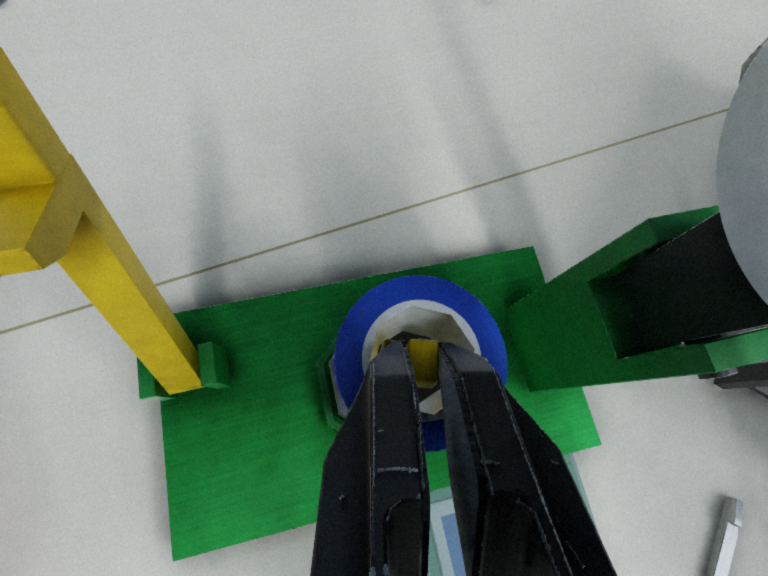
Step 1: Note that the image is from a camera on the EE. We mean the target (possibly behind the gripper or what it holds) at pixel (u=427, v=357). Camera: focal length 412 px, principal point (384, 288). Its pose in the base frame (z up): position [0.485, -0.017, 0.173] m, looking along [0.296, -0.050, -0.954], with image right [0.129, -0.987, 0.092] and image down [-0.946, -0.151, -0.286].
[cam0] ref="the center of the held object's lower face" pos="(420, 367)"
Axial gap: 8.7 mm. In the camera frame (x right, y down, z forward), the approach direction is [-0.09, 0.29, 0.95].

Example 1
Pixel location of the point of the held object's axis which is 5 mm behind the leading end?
(422, 362)

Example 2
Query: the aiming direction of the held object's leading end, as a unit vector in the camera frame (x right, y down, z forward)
[0.02, 0.43, 0.90]

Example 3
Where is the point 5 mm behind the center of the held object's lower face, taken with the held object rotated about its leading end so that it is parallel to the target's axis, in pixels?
(424, 365)

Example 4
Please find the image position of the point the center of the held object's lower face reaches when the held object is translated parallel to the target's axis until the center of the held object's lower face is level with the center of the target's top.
(415, 370)

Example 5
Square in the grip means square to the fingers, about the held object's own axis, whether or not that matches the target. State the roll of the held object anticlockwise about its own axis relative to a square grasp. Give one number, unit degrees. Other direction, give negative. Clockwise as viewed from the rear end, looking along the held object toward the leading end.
-6

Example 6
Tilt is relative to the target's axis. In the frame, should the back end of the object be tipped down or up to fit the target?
down

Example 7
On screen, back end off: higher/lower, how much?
Higher, 9°

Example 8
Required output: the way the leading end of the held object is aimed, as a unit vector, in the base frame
[-0.14, -0.13, -0.98]

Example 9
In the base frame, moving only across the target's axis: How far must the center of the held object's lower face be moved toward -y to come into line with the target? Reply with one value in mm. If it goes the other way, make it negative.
3

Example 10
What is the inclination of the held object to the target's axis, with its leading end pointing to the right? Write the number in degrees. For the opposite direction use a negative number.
6

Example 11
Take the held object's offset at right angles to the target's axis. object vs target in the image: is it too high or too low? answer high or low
low

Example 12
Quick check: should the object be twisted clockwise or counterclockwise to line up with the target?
clockwise

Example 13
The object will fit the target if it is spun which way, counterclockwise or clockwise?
clockwise

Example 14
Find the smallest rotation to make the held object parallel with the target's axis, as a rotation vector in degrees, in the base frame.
[7, -8, 0]

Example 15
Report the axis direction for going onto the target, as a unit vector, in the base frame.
[0.00, 0.00, -1.00]
